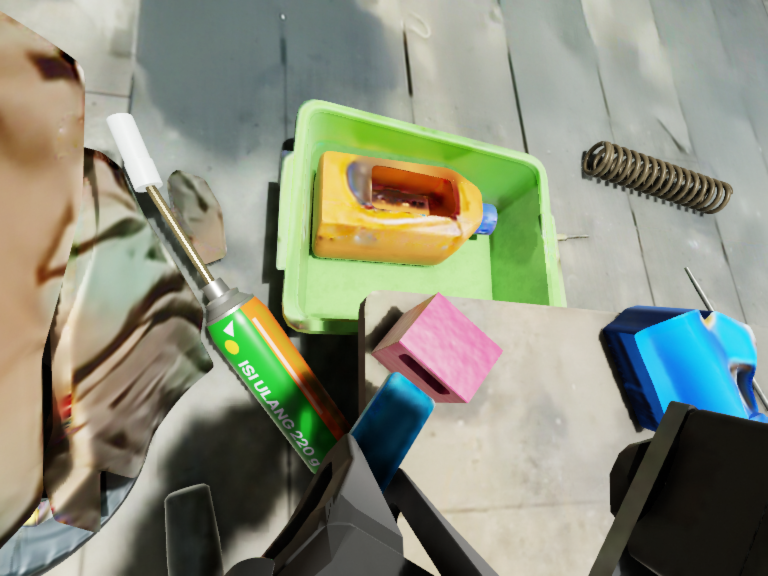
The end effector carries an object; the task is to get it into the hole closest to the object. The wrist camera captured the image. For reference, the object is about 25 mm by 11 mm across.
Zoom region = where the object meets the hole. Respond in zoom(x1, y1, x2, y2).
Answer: zoom(330, 300, 510, 480)
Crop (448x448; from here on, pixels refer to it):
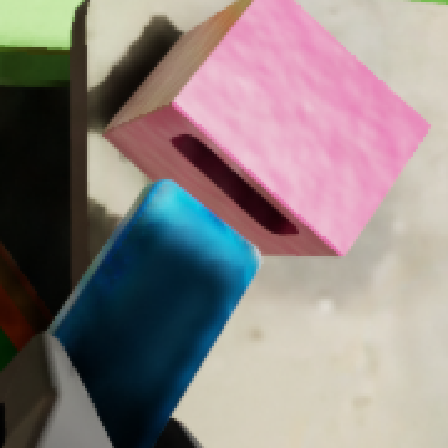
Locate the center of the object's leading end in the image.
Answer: (208, 214)
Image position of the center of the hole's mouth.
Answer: (232, 185)
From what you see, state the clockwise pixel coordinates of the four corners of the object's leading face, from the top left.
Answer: (149, 177), (167, 172), (270, 254), (248, 255)
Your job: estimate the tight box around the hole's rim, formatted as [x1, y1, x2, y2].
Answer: [165, 131, 305, 235]
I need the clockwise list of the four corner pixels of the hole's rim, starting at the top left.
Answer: (165, 139), (190, 131), (305, 234), (272, 235)
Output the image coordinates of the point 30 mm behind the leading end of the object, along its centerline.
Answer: (118, 357)
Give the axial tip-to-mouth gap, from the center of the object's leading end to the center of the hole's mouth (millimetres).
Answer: 11.3 mm
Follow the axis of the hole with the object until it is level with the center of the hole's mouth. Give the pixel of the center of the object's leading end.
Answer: (243, 168)
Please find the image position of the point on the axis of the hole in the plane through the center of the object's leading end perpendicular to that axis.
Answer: (199, 229)
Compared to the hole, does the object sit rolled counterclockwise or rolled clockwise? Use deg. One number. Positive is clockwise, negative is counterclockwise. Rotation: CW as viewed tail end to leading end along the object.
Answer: 1
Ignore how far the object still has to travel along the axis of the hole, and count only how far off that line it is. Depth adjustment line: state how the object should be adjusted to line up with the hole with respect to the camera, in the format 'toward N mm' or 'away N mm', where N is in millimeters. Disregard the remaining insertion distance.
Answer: away 14.1 mm
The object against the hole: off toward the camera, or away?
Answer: toward the camera
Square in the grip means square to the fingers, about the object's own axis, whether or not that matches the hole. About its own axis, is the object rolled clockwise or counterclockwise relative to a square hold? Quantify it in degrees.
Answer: counterclockwise, 8°
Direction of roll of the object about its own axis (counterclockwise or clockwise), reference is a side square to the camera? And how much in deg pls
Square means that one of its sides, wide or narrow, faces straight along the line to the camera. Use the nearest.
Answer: clockwise, 16°
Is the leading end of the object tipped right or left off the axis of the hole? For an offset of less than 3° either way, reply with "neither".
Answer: left
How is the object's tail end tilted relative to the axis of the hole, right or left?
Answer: right
